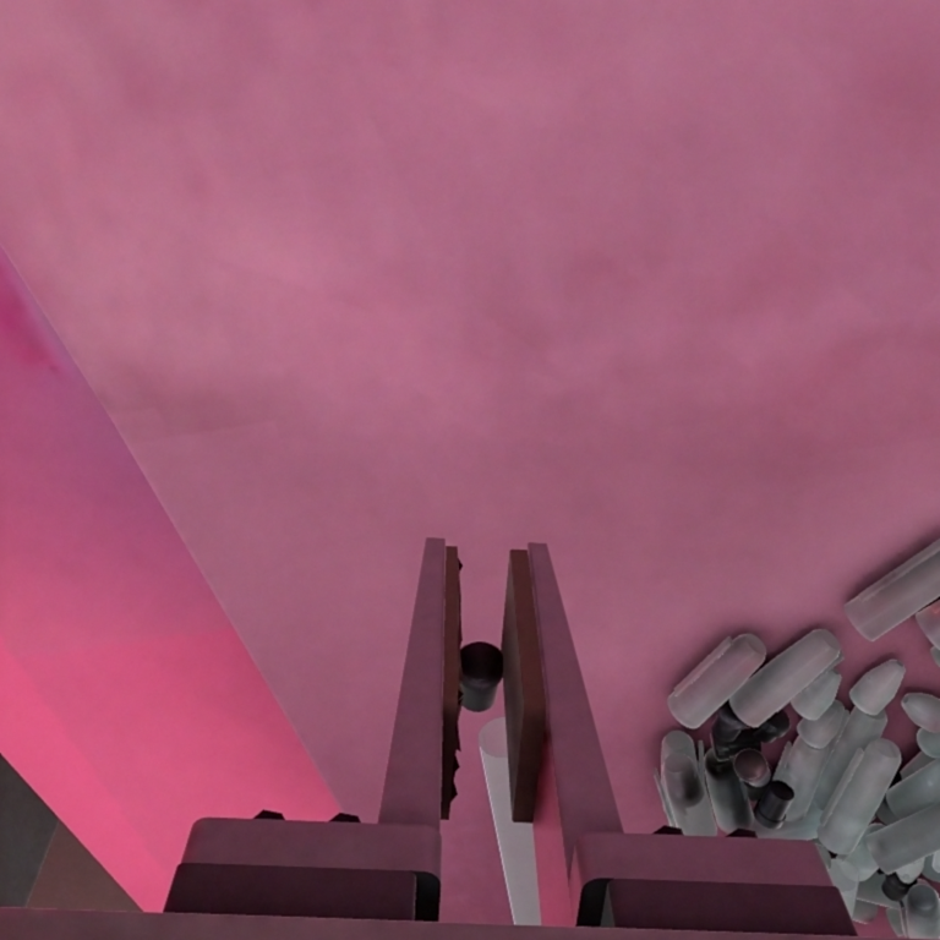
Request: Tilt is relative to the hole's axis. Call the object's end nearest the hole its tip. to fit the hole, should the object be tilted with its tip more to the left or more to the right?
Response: right

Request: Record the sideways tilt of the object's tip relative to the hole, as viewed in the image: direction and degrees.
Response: Left, 8°

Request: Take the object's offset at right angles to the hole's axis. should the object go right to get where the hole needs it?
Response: yes

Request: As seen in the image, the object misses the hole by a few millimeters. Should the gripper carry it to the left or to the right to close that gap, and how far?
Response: To the right, 3 mm

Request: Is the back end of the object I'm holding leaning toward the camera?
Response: Yes.

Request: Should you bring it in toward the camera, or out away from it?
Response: In toward the camera

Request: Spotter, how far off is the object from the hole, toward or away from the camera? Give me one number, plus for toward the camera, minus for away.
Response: -1 mm
